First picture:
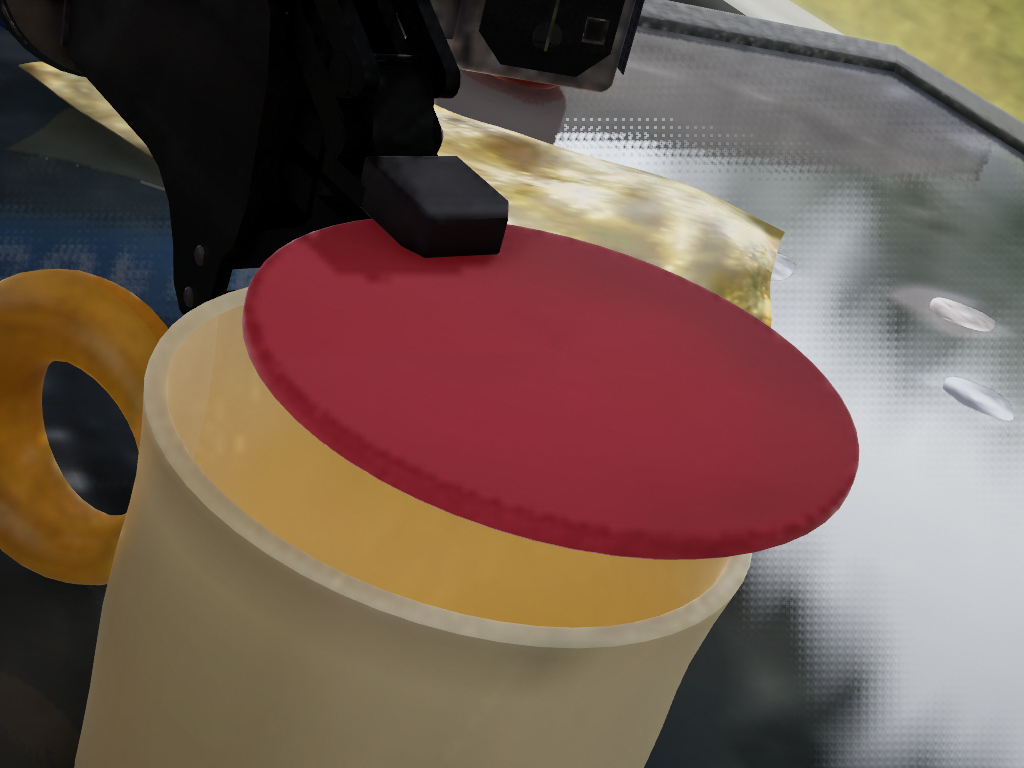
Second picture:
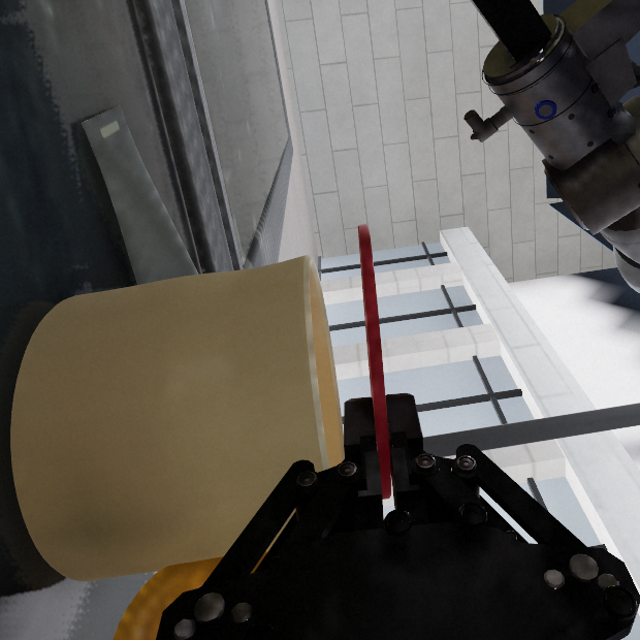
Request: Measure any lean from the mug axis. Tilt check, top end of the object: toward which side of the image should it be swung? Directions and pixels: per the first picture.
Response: Right

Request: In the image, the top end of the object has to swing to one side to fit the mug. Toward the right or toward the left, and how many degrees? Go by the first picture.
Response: Toward the right, 3°

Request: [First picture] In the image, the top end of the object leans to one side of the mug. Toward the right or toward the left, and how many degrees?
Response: Toward the left, 3°

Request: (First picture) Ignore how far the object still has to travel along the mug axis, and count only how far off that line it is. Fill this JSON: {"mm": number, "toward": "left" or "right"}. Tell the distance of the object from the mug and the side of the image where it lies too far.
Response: {"mm": 9.6, "toward": "right"}
